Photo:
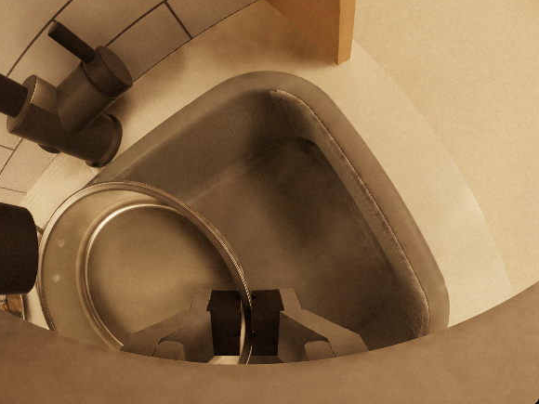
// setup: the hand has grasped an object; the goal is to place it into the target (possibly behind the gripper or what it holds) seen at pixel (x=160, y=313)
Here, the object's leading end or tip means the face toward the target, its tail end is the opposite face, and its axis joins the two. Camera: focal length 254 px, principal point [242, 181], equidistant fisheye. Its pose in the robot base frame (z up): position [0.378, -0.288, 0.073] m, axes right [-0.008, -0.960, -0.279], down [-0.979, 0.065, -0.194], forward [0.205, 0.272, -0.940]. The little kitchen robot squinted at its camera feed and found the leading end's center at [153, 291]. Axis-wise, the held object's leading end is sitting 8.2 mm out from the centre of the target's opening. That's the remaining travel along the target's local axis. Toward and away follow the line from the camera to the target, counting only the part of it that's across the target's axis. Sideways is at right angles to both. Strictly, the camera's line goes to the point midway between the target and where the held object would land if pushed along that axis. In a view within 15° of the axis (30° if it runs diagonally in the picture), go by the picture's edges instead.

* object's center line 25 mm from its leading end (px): [125, 310]
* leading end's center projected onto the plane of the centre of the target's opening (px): [163, 288]
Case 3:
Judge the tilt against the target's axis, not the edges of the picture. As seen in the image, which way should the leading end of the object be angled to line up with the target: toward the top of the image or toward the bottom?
bottom
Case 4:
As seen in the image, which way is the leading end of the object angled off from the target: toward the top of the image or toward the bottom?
top
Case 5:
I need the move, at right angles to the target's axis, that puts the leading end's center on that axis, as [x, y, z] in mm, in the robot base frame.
[-13.2, 2.3, 0.0]
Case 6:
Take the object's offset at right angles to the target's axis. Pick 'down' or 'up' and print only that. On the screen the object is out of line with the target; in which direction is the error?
up
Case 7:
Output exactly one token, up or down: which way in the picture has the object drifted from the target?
up
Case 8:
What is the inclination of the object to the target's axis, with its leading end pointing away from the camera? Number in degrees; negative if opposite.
7
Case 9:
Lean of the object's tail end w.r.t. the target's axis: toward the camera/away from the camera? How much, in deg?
toward, 7 deg
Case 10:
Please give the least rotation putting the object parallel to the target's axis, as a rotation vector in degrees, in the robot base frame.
[-10, 5, 0]
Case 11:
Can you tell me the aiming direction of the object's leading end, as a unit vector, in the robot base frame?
[0.09, 0.18, -0.98]
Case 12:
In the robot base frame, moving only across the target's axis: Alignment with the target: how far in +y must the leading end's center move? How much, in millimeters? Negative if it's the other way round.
2.3
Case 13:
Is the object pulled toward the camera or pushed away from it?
pulled
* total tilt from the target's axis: 11 deg
